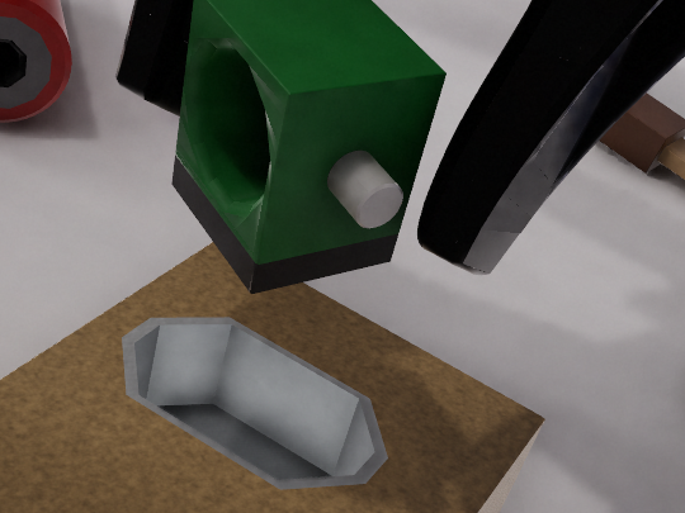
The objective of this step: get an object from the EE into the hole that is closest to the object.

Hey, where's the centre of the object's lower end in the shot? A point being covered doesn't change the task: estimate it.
(280, 224)
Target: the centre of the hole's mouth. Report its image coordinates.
(253, 396)
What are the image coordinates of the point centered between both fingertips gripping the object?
(314, 174)
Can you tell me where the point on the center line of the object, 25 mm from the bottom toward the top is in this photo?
(316, 48)
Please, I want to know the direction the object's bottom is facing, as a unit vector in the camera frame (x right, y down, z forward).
[-0.22, 0.70, 0.68]
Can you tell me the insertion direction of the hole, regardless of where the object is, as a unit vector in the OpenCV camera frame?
[-0.26, 0.75, 0.61]
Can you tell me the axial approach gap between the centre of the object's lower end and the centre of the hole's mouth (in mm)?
28 mm
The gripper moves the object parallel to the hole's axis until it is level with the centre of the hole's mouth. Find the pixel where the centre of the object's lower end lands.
(238, 389)
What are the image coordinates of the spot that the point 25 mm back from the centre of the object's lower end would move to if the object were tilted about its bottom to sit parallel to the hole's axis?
(326, 41)
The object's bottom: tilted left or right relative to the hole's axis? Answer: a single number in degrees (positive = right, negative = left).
2.0
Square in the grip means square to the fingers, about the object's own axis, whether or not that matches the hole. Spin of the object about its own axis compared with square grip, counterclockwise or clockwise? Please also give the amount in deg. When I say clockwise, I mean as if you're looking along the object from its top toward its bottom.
Clockwise, 27.3 degrees
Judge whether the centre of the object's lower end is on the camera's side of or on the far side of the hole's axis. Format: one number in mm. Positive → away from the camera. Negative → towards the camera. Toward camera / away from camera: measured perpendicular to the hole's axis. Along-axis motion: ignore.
1
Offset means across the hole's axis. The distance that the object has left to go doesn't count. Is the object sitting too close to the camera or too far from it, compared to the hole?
Too far
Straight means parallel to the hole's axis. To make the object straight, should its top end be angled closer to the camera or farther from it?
It should be angled farther from the camera.
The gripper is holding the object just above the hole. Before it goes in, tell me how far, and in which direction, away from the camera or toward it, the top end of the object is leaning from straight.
5.0 degrees, toward the camera
